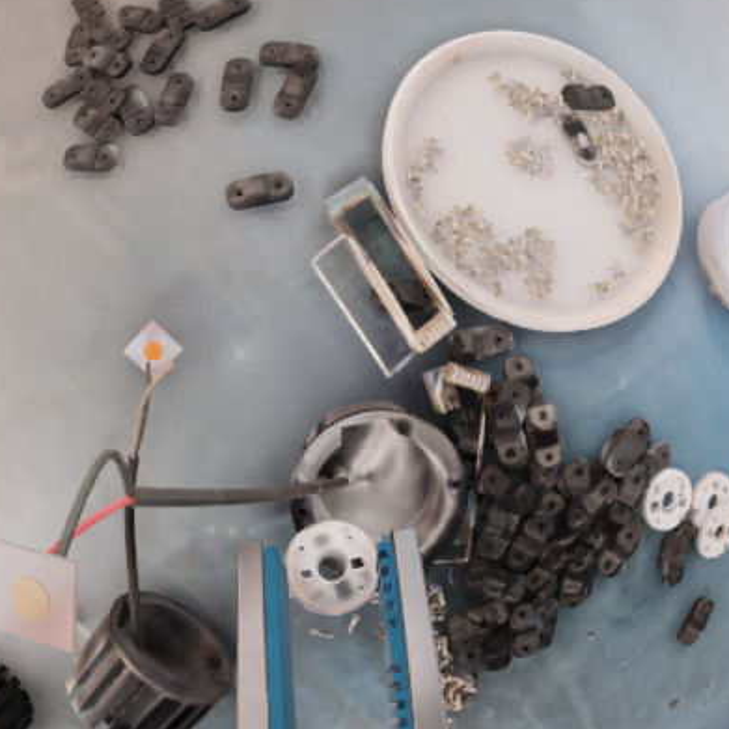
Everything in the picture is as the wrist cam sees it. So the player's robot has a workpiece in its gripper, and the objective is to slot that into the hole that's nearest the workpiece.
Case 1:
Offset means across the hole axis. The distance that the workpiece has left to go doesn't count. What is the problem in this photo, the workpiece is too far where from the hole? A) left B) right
A
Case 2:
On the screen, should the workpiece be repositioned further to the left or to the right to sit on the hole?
It should be repositioned further to the right.
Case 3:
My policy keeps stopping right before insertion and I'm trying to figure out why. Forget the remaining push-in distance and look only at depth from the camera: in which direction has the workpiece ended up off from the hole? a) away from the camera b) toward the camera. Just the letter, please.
a
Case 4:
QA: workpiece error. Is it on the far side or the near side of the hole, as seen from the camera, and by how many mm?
Far side, 13.9 mm
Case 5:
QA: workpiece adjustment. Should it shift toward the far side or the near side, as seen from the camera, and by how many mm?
Near side, 13.9 mm
